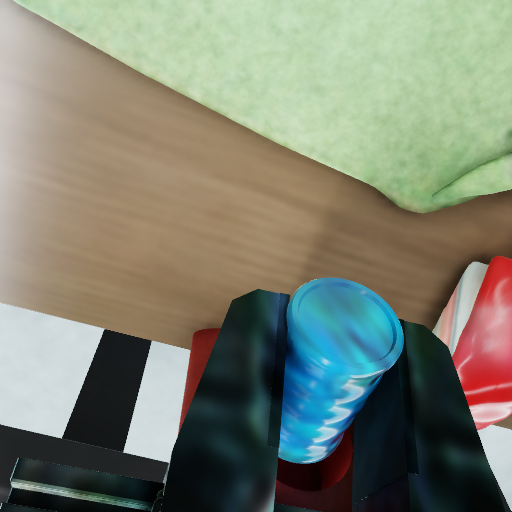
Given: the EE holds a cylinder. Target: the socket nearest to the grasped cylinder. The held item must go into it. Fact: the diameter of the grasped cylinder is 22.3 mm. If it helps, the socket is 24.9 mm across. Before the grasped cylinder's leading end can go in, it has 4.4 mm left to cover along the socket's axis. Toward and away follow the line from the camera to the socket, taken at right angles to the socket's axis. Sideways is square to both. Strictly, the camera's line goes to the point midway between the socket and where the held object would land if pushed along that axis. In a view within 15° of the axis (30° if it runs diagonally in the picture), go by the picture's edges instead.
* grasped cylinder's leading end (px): (294, 417)
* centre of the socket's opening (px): (301, 436)
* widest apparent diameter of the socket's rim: 112 px
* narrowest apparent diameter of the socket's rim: 92 px
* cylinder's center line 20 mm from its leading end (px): (322, 366)
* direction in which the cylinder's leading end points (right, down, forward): [-0.23, 0.70, 0.67]
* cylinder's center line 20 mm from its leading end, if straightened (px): (325, 369)
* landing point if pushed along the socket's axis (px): (289, 426)
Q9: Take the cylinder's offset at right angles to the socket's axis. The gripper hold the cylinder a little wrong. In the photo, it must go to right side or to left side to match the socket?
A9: Right side
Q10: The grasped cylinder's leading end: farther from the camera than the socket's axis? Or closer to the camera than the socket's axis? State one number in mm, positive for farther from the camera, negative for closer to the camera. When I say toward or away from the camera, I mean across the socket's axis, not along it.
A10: 0
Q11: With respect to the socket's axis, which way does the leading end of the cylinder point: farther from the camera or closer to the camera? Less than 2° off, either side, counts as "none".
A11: none
